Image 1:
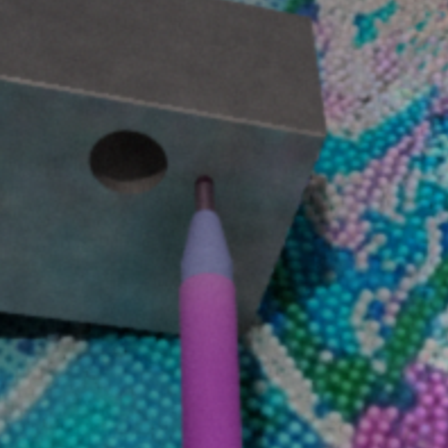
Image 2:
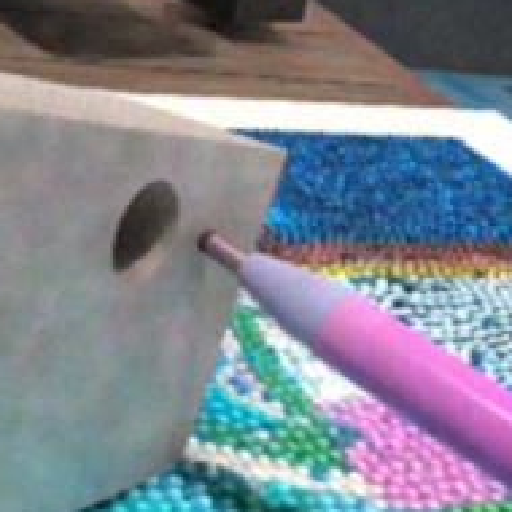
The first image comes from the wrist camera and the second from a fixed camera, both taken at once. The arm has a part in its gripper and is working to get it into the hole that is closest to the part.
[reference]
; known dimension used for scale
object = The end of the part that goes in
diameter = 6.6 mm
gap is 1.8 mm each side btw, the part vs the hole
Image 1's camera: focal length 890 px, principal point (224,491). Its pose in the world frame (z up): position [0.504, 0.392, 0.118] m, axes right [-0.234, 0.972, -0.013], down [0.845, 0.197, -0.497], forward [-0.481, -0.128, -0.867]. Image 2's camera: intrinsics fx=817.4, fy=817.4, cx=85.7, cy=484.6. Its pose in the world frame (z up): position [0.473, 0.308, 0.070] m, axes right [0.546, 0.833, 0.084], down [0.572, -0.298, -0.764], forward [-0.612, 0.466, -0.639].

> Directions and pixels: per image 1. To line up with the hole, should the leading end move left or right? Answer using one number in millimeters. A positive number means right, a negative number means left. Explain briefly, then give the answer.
Leading end at (204,180), hole at (128,163)
Gap along the axis ≈ 0.5 mm
Pushed straight in, it lands at (204,178)
Its miss has a component of 75.7 px right
Scale that way ≈ 7.55 px/mm
Offset = 75.7 / 7.55 = 10.0 mm
So: -10.0
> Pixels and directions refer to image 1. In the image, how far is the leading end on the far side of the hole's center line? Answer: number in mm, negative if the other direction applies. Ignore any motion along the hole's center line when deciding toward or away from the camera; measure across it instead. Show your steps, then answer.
Image 1: leading end at (204,180), hole at (128,163)
Image 2: leading end at (203,238), hole at (146,234)
Let g be the gap along the axis, d the offset away from image 1's camera, and s the offset to the right in image 1
s ≈ 10.0 mm
In image 1 it looks 1.5 mm out along the axis: 0.64 g + 0.76 d - 0.05 s = 1.5
In image 2 it looks -1.9 mm across the axis (down is positive): 0.92 d - 0.39 s = -1.9
Solving: g = 0.5 mm, d = 2.2 mm
So: 2.2
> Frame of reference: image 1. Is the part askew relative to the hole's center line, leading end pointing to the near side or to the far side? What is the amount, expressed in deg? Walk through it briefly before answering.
Leading end at (204,180)
30 mm back along its center line: (210,384)
If it were straight, that would be at (210,359)
The difference has a component of 29.1 px to the far side
At about 5.15 px/mm, that's 29.1 / 5.15 = 5.7 mm
Its tail end leans asin(5.7 / 30) = 11° that way, so its leading end points to the near side
So: near side, 11 degrees
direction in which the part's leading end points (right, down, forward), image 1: [-0.03, -0.95, 0.33]
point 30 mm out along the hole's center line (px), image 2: (443,358)
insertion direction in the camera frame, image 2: [-0.75, -0.47, 0.46]
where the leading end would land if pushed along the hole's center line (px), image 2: (199,236)
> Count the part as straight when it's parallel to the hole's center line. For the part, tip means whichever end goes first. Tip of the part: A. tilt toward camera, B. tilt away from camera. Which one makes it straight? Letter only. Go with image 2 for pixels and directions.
B
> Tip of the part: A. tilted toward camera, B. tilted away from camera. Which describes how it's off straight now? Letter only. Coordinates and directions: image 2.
A
